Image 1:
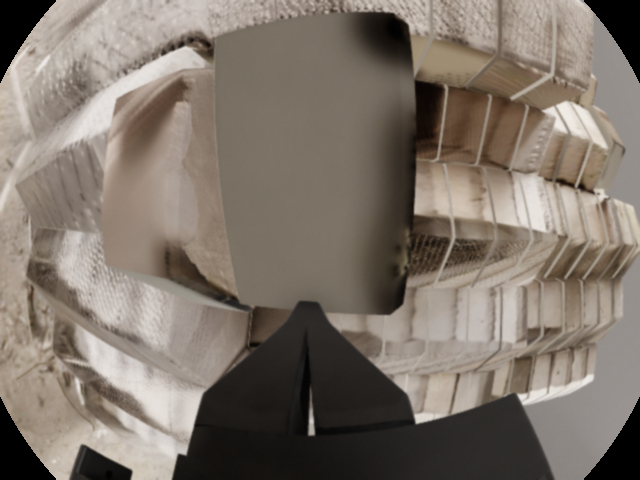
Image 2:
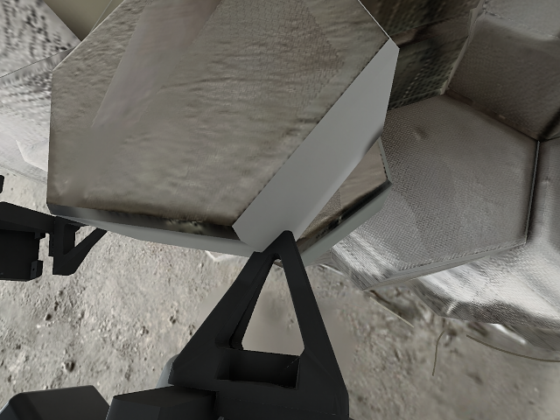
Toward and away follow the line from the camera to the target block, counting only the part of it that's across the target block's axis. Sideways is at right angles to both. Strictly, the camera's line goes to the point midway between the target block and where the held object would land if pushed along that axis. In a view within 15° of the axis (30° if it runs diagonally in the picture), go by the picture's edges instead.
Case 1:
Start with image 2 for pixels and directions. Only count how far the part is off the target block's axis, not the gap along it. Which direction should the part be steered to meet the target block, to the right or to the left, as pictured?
It should be steered to the right.

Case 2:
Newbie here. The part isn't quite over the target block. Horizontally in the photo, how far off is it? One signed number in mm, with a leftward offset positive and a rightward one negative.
+22.0 mm

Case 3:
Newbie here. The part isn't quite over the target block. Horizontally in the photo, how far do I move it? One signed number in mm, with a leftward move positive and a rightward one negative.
-22.0 mm
